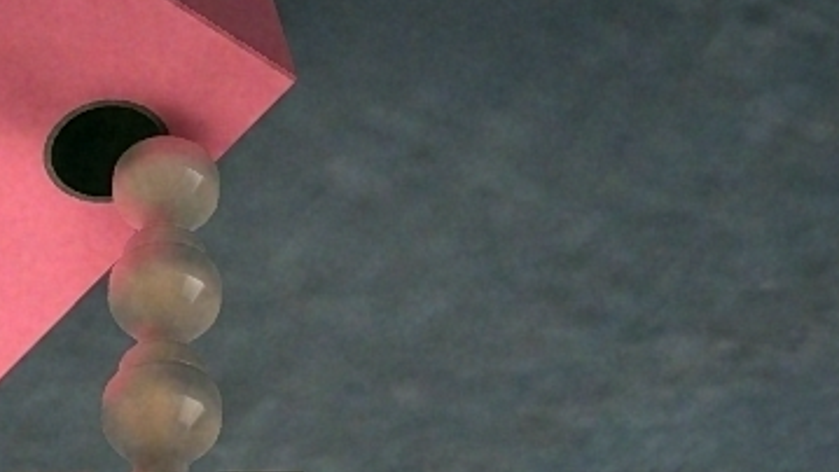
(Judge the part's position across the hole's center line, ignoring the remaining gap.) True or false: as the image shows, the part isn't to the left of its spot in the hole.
True
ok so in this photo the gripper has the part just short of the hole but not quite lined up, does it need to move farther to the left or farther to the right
farther to the left
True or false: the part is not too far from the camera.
False
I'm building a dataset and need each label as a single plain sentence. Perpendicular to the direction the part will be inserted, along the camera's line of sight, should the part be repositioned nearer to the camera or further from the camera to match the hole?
It should be repositioned nearer to the camera.
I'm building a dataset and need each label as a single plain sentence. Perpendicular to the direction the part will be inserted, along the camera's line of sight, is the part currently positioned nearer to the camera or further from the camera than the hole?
It is positioned further from the camera.
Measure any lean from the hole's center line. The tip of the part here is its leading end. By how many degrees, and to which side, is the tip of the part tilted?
8° to the right
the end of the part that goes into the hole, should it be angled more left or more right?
left
